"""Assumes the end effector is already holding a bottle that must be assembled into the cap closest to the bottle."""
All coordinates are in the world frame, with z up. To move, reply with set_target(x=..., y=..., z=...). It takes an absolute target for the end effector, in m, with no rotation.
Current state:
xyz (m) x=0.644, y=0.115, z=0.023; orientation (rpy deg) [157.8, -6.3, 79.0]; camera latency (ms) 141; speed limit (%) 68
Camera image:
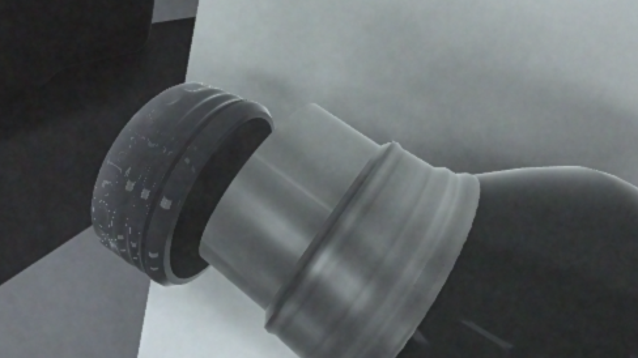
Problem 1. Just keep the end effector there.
set_target(x=0.644, y=0.115, z=0.023)

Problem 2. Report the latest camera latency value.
141 ms
